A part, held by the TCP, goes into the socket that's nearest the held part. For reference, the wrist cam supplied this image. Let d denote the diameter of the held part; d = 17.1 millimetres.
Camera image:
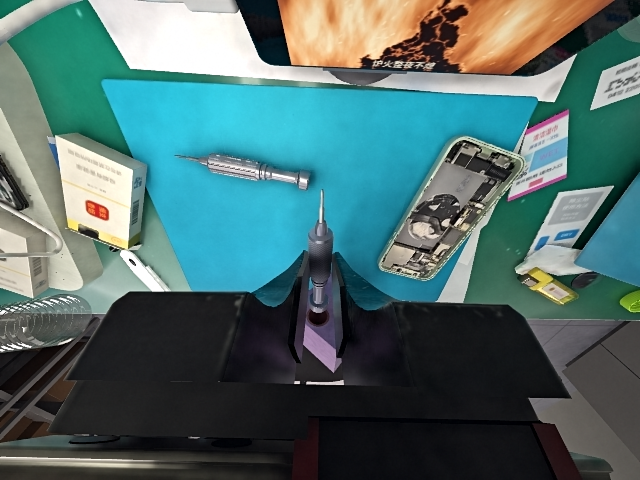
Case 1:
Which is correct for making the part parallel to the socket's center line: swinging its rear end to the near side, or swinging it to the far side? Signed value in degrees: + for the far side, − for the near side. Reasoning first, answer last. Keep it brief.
If it were straight, the part would be seen about 38° from end-on
It's seen about 30° from end-on
Its rear end leans 38 - 30 = 8° to the near side, so its leading end points to the far side
=> +8
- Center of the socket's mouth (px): [317, 316]
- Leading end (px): [318, 304]
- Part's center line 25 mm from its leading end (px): [319, 288]
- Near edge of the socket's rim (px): [317, 324]
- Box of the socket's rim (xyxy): [308, 308, 327, 324]
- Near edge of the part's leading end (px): [318, 313]
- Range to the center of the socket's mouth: 20.5 cm
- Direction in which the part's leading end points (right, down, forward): [-0.02, 0.73, 0.68]
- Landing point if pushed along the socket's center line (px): [317, 316]
